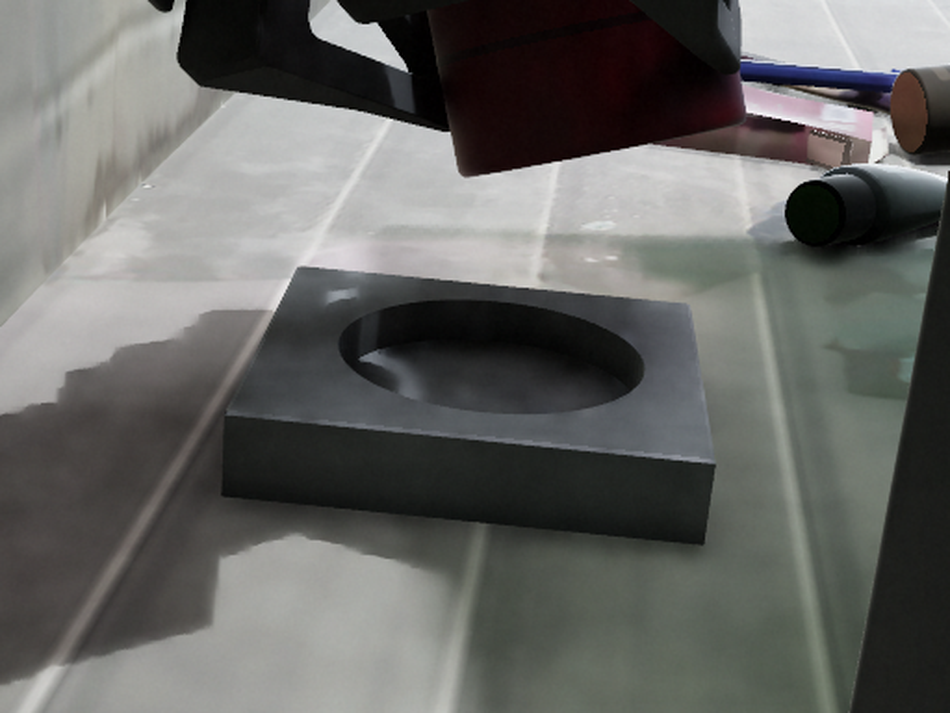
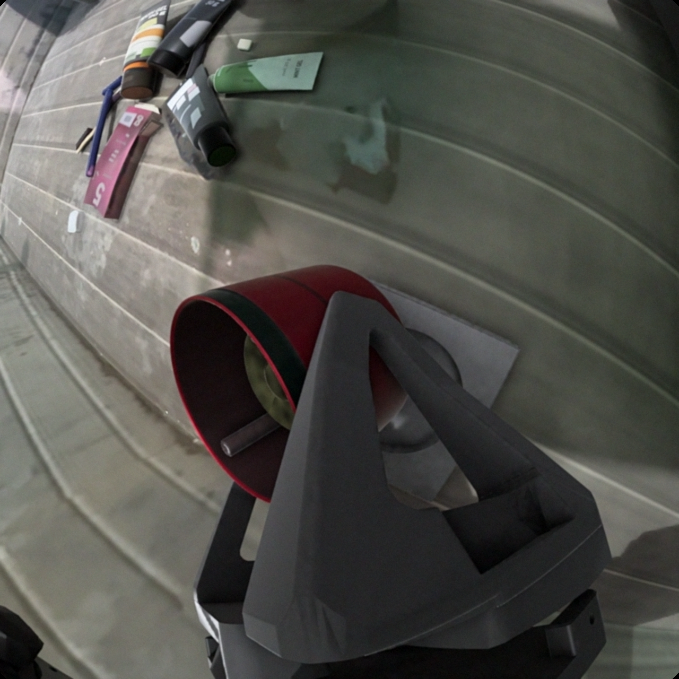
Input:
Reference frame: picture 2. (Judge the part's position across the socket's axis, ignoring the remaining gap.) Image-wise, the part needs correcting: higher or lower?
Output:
Lower

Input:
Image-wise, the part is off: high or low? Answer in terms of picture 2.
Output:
High

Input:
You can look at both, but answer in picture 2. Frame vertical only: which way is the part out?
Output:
Toward the top

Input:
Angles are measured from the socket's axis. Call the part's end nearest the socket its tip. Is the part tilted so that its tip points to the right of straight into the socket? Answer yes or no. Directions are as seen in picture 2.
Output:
yes

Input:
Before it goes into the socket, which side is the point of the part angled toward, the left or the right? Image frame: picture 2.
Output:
It's angled toward the right.

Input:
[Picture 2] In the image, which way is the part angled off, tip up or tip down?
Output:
Tip up

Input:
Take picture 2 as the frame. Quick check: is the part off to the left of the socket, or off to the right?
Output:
It's off to the left.

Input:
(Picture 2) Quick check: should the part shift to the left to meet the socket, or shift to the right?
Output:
It should shift to the right.
